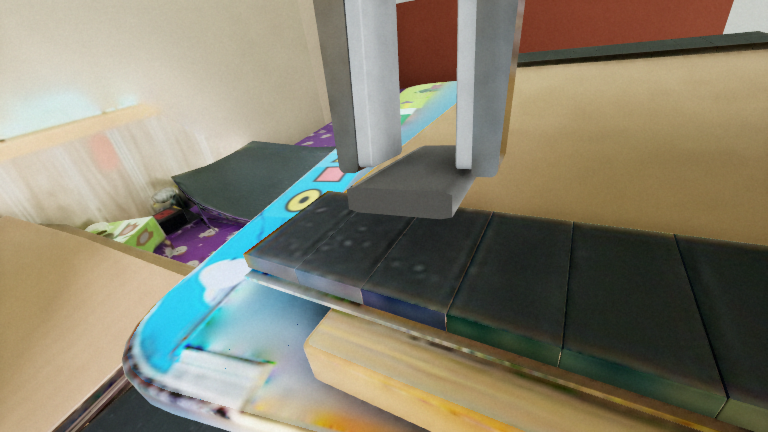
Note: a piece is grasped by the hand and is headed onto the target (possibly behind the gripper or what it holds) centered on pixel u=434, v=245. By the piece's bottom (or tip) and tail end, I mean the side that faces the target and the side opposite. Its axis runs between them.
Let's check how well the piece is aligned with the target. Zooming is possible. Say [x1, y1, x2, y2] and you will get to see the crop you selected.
[250, 90, 560, 400]
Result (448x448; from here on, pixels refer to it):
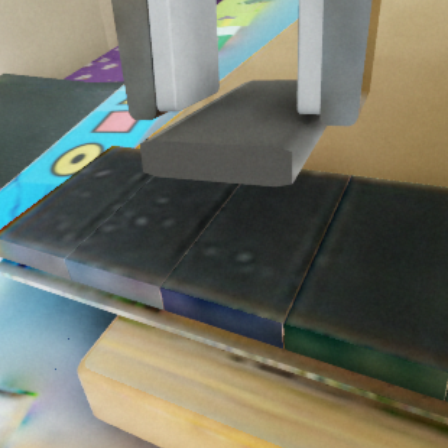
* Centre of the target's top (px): (266, 224)
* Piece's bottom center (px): (261, 133)
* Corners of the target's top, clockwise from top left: (256, 162), (353, 174), (283, 325), (156, 289)
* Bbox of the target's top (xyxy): [156, 162, 353, 325]
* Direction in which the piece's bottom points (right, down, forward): [0.07, 0.93, 0.36]
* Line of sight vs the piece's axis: 74°
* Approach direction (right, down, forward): [0.14, 0.86, 0.50]
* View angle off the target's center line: 54°
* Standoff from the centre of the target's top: 17 mm
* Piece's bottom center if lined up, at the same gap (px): (259, 133)
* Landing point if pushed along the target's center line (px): (268, 225)
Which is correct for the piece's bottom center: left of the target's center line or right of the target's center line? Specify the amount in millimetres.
0 mm
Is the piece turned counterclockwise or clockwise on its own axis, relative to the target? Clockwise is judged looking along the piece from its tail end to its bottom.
Counterclockwise
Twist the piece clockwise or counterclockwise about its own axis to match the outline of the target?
Clockwise
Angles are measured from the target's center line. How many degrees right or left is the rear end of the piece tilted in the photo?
3° right.
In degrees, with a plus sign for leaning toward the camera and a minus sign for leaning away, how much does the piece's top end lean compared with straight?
-10°
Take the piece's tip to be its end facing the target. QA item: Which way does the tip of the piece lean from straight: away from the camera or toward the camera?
The tip leans 10° toward the camera.
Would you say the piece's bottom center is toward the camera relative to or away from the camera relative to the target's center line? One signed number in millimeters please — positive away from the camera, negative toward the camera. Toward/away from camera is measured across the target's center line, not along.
0
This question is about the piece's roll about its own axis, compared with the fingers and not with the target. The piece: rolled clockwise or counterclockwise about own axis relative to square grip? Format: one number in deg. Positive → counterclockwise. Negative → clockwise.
0
